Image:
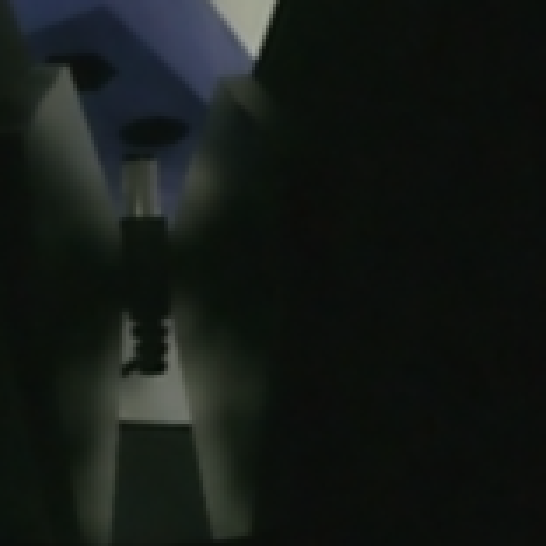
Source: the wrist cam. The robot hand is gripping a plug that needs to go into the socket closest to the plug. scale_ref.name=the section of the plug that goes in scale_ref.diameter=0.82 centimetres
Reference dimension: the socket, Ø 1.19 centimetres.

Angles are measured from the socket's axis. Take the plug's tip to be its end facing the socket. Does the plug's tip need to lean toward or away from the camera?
It needs to lean away from the camera.

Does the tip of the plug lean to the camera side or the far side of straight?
It leans to the camera side, by 18°.

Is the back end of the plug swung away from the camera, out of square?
Yes

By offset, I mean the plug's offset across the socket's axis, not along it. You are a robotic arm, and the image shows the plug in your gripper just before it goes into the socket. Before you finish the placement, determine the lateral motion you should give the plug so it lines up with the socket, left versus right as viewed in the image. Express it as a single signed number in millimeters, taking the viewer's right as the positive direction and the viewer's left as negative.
+2.9 mm

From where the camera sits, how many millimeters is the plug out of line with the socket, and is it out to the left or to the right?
2.9 mm, to the left

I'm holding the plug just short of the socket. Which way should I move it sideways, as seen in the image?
Right.
